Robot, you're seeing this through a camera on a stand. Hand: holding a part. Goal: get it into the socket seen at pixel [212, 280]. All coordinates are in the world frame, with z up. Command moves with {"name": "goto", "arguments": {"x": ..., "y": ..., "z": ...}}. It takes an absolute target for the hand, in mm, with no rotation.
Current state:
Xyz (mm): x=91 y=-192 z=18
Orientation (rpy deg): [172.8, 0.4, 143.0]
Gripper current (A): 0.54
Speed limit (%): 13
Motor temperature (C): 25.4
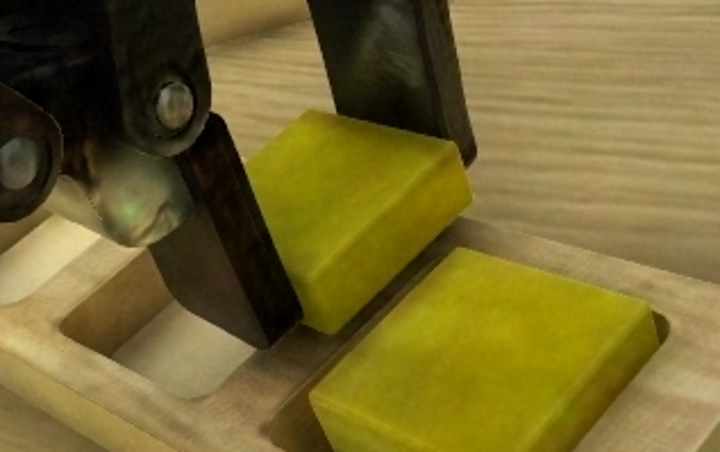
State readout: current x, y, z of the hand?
x=91 y=-192 z=18
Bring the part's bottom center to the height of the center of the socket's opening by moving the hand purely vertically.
{"name": "goto", "arguments": {"x": 91, "y": -192, "z": 15}}
